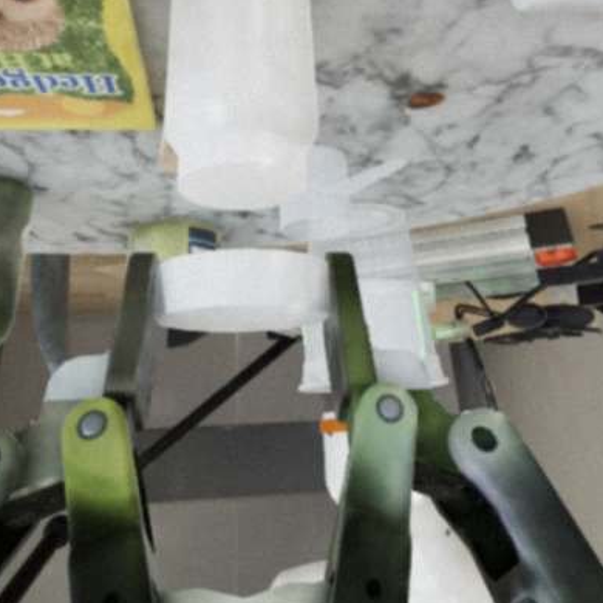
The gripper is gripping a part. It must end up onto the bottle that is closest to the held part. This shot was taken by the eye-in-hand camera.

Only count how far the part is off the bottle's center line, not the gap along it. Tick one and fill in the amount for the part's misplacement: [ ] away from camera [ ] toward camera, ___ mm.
Toward camera, 16.6 mm

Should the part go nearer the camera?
No

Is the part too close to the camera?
Yes.
